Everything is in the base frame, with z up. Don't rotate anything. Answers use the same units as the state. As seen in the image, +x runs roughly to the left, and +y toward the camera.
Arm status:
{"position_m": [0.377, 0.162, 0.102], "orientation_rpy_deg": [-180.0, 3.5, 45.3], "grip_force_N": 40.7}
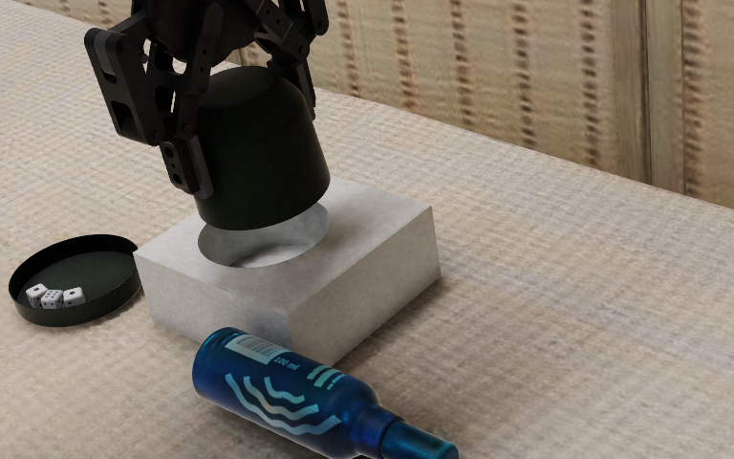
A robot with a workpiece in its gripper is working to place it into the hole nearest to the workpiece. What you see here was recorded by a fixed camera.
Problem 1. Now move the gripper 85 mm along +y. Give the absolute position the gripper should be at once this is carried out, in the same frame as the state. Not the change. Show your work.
Now at [0.377, 0.162, 0.102]
Move by [0.000, 0.085, 0.000]
x: 0.377 + 0.000 = 0.377
y: 0.162 + 0.085 = 0.247
z: 0.102 + 0.000 = 0.102
Final answer: [0.377, 0.247, 0.102]
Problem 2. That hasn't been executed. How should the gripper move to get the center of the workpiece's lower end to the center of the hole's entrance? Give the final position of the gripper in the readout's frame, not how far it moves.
[0.383, 0.153, 0.072]
